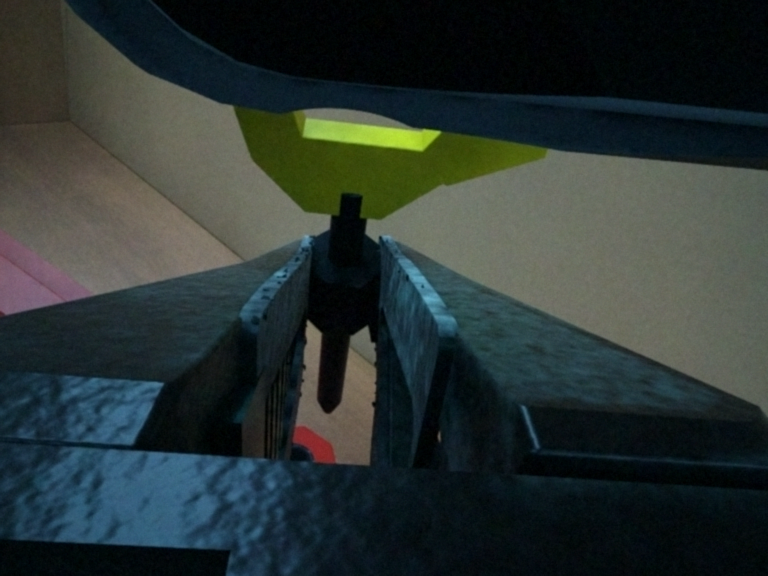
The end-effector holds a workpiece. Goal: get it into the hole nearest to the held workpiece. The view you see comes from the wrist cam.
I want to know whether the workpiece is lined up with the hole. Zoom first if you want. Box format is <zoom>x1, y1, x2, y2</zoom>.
<zoom>230, 320, 460, 550</zoom>
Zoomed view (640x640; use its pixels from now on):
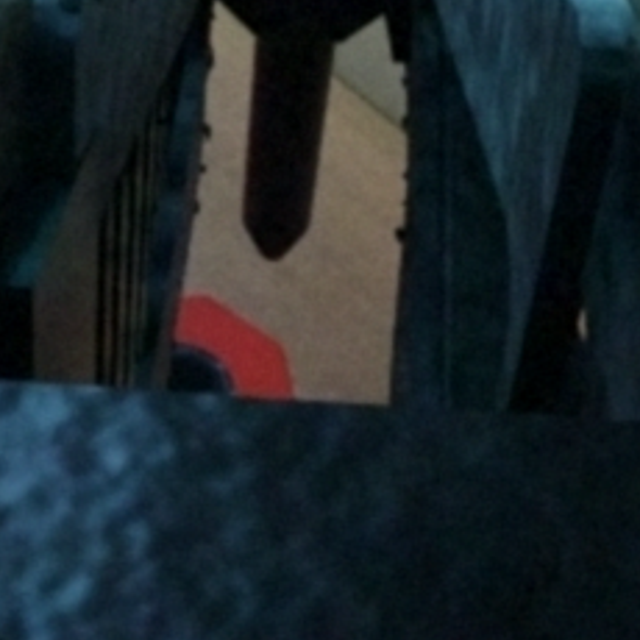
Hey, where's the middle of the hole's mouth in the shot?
(176,391)
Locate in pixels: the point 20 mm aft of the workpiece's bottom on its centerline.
(286,123)
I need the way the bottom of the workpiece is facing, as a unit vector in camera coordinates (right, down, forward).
[-0.13, 0.66, 0.74]
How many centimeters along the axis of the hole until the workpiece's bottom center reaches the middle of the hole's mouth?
1.67 cm
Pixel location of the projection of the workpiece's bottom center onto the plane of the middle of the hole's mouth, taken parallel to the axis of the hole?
(237,366)
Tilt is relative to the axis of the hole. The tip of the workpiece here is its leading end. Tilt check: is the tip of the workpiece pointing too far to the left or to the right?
right
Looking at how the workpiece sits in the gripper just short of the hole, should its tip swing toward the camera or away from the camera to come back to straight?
Its tip should swing 12.5° toward the camera.
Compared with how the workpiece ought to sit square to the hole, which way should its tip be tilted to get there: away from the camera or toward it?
Toward it
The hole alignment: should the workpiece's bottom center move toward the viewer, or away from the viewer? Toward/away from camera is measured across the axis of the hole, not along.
Toward
